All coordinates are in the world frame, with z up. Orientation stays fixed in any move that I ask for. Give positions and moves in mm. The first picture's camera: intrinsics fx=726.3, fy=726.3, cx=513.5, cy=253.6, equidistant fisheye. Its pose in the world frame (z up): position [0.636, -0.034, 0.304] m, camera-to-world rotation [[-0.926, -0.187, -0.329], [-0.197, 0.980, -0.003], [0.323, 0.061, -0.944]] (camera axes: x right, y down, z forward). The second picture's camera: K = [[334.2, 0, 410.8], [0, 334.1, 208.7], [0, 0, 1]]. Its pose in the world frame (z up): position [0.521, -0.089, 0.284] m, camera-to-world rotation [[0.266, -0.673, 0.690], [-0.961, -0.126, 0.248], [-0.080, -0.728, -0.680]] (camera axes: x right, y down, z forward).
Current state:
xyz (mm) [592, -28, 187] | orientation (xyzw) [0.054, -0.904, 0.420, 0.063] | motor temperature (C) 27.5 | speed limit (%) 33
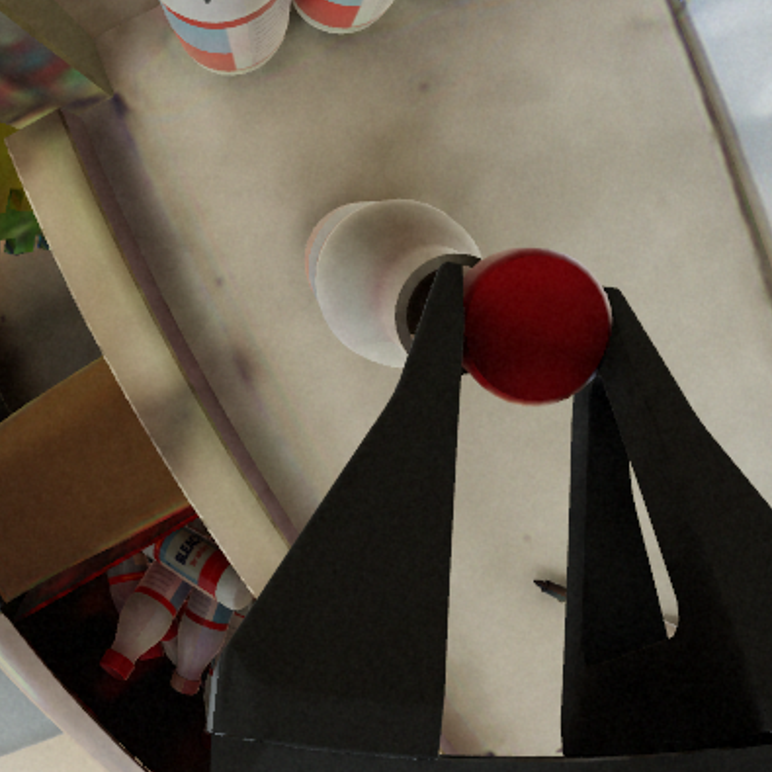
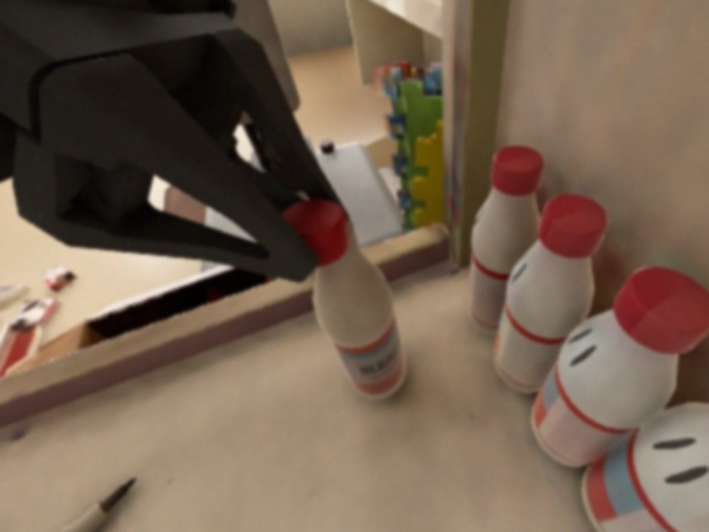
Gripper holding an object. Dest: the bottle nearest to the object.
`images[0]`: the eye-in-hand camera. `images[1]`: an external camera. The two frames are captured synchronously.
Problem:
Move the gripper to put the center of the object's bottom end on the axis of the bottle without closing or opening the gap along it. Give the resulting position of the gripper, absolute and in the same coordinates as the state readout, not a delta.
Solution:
[603, -27, 187]
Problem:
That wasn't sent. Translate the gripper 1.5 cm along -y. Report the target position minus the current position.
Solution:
[0, -15, 0]
